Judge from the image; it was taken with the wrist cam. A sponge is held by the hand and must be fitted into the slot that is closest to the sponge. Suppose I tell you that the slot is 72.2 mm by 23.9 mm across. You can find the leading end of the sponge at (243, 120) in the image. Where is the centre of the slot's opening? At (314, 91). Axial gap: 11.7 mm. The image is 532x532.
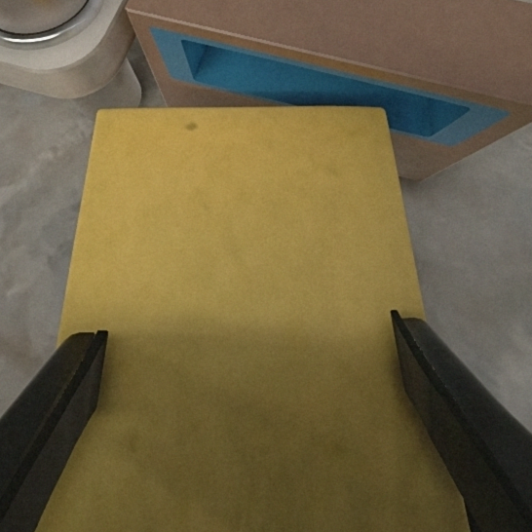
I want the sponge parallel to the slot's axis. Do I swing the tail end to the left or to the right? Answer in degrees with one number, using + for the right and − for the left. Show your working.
Leading end at (243, 120)
50 mm back along its center line: (246, 360)
If it were straight, that would be at (178, 351)
The difference has a component of 68.5 px to the right
At about 5.04 px/mm, that's 68.5 / 5.04 = 13.6 mm
Its tail end leans asin(13.6 / 50) = 16° that way, so its leading end points to the left
So: -16

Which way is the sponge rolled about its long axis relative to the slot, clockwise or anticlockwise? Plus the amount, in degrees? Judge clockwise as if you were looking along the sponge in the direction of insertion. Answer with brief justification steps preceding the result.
Across its leading end, its midline runs from (109, 122) to (372, 118)
Matched to the slot, that would run from (109, 122) to (372, 118)
So it's rolled about 0°
So: 0°

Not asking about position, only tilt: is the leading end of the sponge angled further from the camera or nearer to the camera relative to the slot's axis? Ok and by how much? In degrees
1° further

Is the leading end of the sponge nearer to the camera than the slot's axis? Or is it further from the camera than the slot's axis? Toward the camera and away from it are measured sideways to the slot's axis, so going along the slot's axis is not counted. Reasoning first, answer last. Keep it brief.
Leading end at (243, 120), slot at (314, 91)
Gap along the axis ≈ 11.7 mm
Pushed straight in, it lands at (254, 81)
Its miss has a component of 3.8 px further from the camera
Scale that way ≈ 1.57 px/mm
Offset = 3.8 / 1.57 = 2.4 mm
So: further
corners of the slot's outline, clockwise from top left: (181, 38), (473, 107), (431, 138), (191, 79)
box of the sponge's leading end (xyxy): [97, 103, 385, 135]
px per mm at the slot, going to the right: 3.8
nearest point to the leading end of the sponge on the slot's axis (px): (306, 133)
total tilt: 16°
